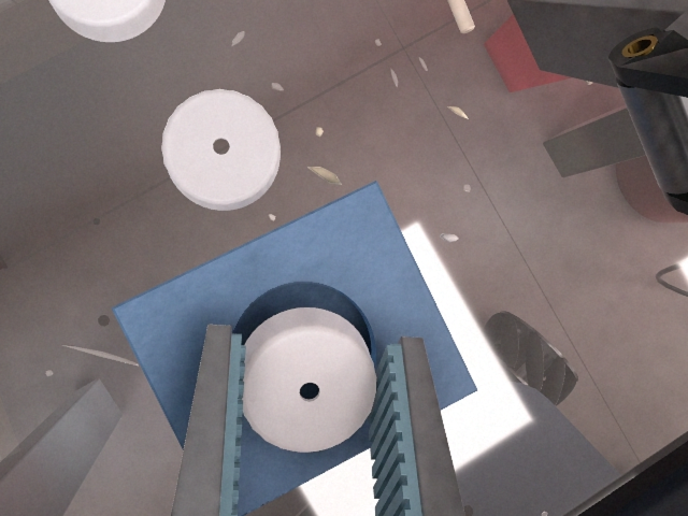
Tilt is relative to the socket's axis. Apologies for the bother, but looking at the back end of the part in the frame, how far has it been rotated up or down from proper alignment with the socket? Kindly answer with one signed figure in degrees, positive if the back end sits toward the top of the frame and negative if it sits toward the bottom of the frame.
-14°
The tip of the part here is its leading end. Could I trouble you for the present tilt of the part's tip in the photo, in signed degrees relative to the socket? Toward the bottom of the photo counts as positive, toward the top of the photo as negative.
-14°
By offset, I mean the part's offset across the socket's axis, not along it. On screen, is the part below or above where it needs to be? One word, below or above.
below
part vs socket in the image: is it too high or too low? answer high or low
low
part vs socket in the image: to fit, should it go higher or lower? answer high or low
high
